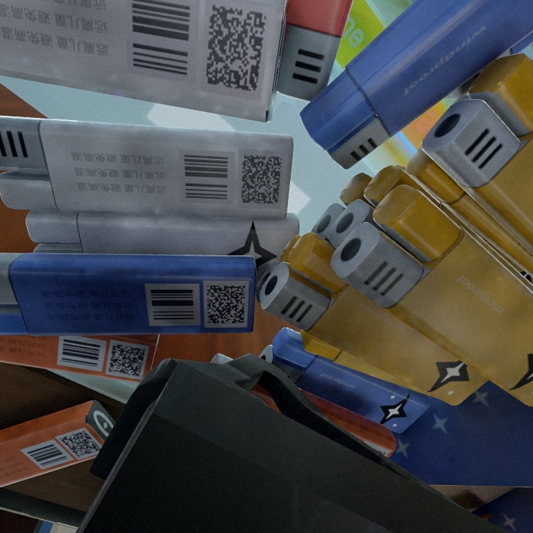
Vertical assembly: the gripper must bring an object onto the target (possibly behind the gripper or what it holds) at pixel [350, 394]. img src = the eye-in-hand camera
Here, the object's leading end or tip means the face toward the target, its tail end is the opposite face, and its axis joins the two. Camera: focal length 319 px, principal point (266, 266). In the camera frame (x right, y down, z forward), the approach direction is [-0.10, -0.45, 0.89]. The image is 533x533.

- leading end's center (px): (292, 411)
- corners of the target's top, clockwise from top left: (287, 340), (434, 405), (400, 436), (255, 381)
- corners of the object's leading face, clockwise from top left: (217, 349), (385, 423), (354, 463), (187, 398)
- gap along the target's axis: 6.0 mm
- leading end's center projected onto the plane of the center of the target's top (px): (289, 399)

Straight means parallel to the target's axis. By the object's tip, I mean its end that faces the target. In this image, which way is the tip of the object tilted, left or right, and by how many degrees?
Left, 3.7 degrees

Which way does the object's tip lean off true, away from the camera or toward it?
Away

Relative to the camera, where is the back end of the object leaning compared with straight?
Toward the camera

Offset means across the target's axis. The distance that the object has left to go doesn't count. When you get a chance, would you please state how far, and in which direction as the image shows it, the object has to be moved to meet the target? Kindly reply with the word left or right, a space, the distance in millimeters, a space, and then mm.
right 25.7 mm

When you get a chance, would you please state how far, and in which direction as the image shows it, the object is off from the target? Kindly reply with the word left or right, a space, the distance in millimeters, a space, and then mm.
left 25.7 mm
